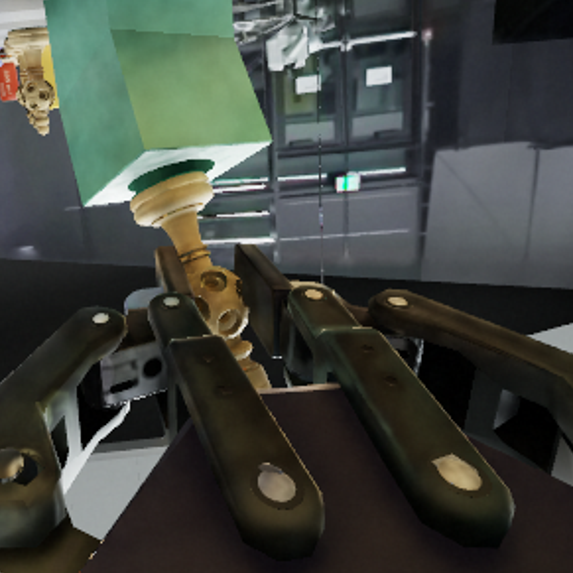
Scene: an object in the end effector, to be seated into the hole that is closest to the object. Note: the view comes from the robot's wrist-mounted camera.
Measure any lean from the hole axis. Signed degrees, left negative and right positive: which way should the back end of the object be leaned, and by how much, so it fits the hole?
-4°

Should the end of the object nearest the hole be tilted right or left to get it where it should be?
right

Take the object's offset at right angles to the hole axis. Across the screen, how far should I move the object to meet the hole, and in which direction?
2.5 mm to the right

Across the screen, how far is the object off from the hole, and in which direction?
2.5 mm to the left

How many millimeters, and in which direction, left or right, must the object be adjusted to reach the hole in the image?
2.5 mm, right
